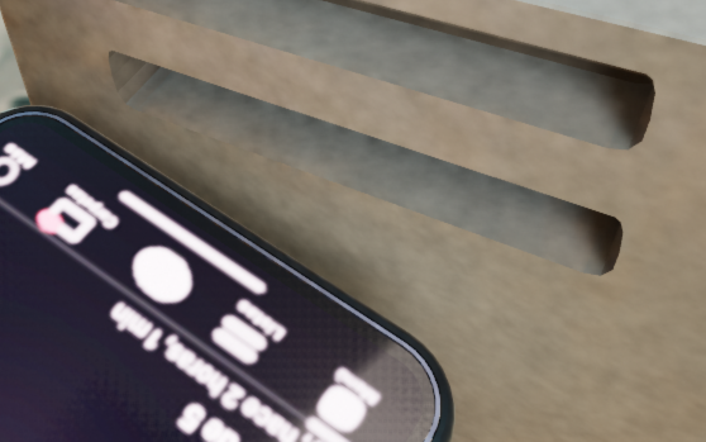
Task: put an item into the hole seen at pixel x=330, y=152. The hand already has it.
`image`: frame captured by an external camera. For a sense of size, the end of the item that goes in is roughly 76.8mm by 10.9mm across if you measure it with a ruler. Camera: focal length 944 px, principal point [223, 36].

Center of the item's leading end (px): [229, 230]
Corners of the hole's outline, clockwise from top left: [105, 48], [626, 221], [612, 283], [118, 103]
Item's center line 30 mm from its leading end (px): [79, 401]
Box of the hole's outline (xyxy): [105, 48, 626, 283]
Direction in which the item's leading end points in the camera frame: [0.61, -0.58, 0.54]
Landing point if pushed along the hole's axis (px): [281, 160]
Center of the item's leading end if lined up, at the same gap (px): [279, 225]
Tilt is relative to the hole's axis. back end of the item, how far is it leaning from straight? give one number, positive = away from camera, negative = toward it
+5°
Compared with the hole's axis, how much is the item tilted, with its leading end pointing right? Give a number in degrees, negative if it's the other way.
4
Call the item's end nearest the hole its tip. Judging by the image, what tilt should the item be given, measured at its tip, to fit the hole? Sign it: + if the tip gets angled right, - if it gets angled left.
-4°
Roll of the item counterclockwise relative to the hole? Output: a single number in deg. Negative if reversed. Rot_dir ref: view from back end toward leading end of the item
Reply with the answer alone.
-10
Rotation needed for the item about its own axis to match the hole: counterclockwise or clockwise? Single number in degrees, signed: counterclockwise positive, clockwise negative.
10
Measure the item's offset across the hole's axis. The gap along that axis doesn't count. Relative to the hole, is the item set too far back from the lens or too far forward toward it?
Too far back from the lens, 8.5 mm.
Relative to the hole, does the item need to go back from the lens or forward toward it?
Forward toward the lens, 8.5 mm.
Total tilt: 7°
